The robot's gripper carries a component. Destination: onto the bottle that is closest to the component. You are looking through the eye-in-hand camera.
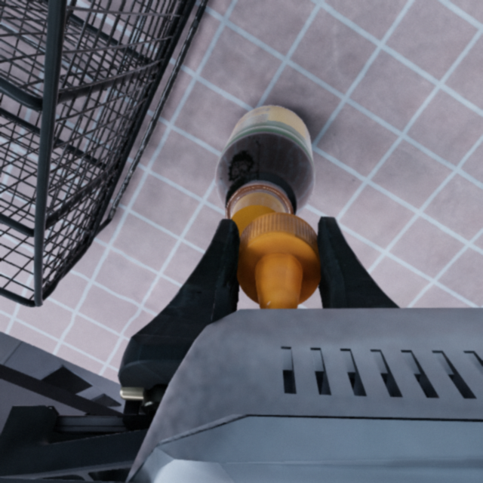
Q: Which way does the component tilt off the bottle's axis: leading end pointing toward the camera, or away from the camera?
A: away
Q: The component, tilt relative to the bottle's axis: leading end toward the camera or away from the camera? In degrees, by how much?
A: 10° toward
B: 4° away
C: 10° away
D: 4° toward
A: B
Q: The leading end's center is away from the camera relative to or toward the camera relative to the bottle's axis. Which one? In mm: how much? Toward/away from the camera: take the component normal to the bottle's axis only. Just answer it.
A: 3 mm toward
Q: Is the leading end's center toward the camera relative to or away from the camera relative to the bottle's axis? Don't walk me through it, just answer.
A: toward
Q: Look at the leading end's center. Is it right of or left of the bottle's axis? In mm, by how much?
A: 10 mm right
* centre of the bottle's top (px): (256, 232)
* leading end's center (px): (278, 250)
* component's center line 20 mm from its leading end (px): (278, 273)
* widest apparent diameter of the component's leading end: 83 px
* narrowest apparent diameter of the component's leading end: 75 px
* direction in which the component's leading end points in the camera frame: [0.08, -0.37, 0.92]
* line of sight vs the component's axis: 23°
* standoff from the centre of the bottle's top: 20 mm
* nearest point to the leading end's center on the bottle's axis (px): (253, 254)
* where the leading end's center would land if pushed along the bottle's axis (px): (279, 228)
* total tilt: 4°
